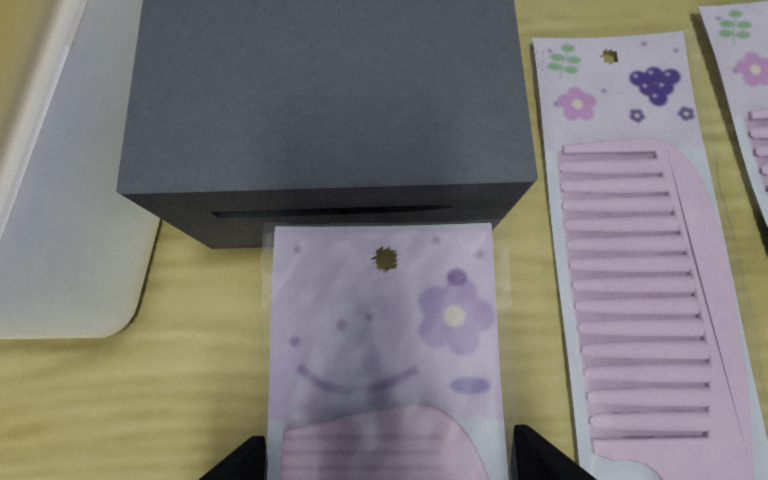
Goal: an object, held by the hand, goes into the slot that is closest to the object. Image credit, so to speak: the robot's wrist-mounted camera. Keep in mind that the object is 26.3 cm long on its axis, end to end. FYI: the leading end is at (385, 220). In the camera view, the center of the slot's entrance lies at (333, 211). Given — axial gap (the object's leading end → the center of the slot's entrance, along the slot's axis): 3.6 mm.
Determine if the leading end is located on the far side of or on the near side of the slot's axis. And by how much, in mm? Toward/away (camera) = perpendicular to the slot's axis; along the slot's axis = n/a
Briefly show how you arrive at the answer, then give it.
Leading end at (385, 220), slot at (333, 211)
Gap along the axis ≈ 3.6 mm
Pushed straight in, it lands at (384, 207)
Its miss has a component of 3.5 px to the near side
Scale that way ≈ 1.2 px/mm
Offset = 3.5 / 1.2 = 2.9 mm
=> 2.9 mm to the near side

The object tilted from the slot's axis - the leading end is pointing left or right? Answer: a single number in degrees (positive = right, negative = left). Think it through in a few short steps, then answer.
Leading end at (385, 220)
50 mm back along its center line: (390, 418)
If it were straight, that would be at (391, 419)
The difference has a component of 0.5 px left
At about 4.15 px/mm, that's 0.5 / 4.15 = 0.1 mm
Its rear end leans asin(0.1 / 50) = 0° that way
=> 0

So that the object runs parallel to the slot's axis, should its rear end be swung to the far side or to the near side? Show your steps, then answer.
Leading end at (385, 220)
50 mm back along its center line: (390, 418)
If it were straight, that would be at (391, 419)
The difference has a component of 1.2 px to the far side
At about 0.68 px/mm, that's 1.2 / 0.68 = 1.8 mm
Its rear end leans asin(1.8 / 50) = 2° that way, so its leading end points to the near side
=> Near side
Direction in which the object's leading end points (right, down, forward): [-0.03, -0.97, 0.22]
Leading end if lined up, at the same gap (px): (333, 224)
